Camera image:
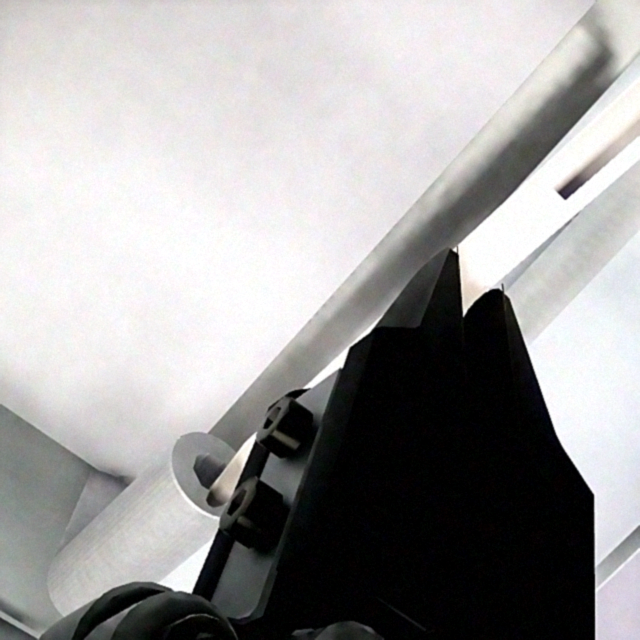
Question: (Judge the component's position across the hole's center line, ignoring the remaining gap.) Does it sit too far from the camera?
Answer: No.
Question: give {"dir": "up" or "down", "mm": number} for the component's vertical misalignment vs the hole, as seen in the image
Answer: {"dir": "down", "mm": 3.9}
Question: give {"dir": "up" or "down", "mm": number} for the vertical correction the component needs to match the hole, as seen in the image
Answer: {"dir": "up", "mm": 3.9}
